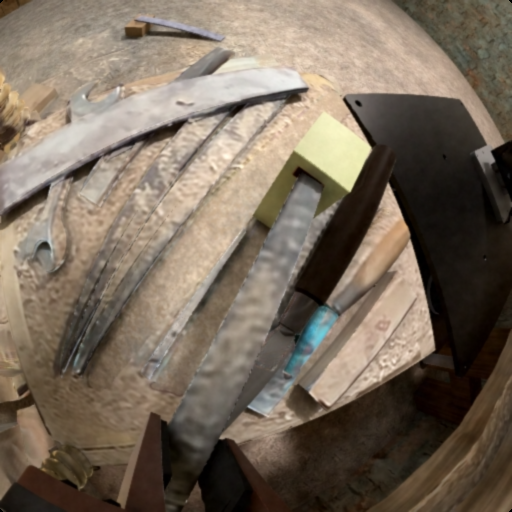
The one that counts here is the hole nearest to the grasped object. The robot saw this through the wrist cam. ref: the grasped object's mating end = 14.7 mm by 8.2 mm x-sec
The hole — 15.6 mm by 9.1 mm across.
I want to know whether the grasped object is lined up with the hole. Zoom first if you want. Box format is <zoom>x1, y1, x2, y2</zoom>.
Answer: <zoom>220, 150, 340, 270</zoom>
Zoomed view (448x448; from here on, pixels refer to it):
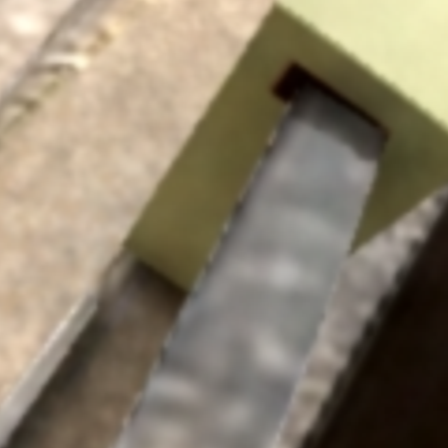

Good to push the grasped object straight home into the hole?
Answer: Not yet. Tilt the grasped object's rear end 7.2 degrees left and 2.9 degrees away from the camera, pivoting on its leading end. Twist it 3.6 degrees clockwise, as seen from its rear end. Shift the grasped object 1.6 mm left. Then slide it straight in.

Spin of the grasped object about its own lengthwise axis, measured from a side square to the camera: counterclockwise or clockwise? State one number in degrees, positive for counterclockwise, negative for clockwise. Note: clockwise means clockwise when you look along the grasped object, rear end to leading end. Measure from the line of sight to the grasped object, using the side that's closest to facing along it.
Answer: -8.5

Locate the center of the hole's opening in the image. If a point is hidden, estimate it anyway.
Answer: (328, 110)

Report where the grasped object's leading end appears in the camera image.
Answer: (337, 118)

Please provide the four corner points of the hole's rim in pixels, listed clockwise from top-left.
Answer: (293, 60), (389, 130), (360, 157), (270, 92)

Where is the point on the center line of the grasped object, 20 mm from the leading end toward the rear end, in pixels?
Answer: (288, 232)

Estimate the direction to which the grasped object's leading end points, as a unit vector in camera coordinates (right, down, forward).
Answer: [0.41, -0.86, 0.31]

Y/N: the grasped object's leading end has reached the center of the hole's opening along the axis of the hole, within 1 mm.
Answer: Yes

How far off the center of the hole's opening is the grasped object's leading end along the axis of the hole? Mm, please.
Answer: 0.6 mm

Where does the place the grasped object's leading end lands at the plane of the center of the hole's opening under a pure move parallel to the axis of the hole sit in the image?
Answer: (338, 115)

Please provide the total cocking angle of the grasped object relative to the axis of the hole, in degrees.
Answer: 7.7
